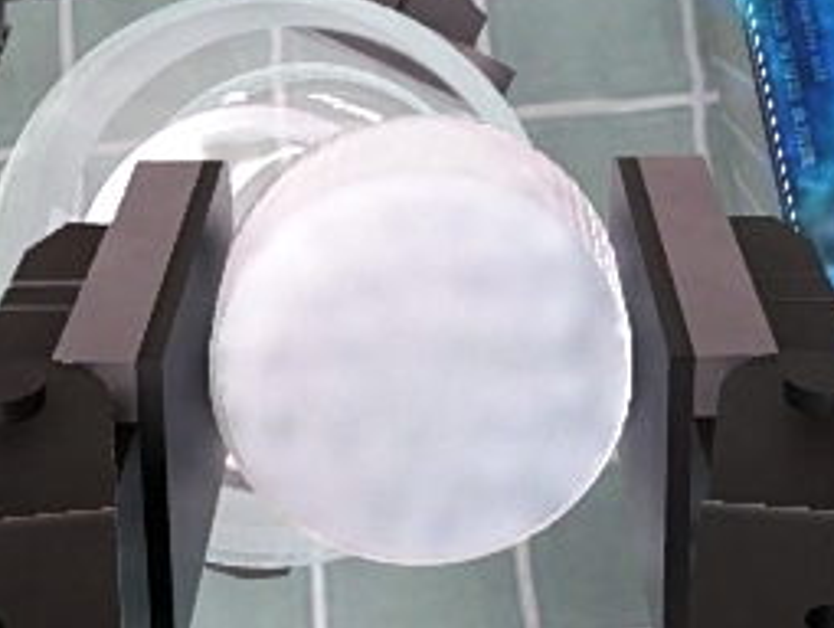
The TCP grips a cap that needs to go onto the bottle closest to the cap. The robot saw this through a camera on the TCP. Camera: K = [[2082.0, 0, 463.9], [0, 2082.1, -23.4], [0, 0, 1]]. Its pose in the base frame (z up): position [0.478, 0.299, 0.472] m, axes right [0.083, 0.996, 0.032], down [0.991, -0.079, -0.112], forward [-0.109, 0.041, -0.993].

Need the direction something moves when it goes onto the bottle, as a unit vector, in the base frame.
[0.00, 0.00, -1.00]
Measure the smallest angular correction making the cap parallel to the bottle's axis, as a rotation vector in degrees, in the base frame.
[-2, -20, 0]
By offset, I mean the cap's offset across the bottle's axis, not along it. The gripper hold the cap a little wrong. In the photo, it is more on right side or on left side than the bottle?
Right side
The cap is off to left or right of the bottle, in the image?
Right
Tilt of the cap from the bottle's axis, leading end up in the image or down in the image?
Up
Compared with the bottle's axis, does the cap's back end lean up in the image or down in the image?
Down
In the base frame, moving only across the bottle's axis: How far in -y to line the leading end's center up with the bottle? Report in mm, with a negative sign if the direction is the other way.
+14.0
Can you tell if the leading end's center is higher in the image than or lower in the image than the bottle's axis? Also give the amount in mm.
Lower, 0.7 mm
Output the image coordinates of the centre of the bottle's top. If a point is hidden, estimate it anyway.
(241, 290)
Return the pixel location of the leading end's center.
(420, 303)
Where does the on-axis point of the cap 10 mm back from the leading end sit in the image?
(421, 358)
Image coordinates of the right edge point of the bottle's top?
(407, 290)
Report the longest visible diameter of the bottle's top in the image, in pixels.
334 px
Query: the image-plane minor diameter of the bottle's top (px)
327 px
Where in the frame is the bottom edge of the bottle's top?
(239, 460)
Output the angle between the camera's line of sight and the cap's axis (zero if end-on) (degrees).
23°
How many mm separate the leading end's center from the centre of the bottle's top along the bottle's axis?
Hard to tell from nearly end-on: about 0 to 16 mm. A side view would settle it.
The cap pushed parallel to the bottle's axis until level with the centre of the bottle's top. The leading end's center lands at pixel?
(420, 299)
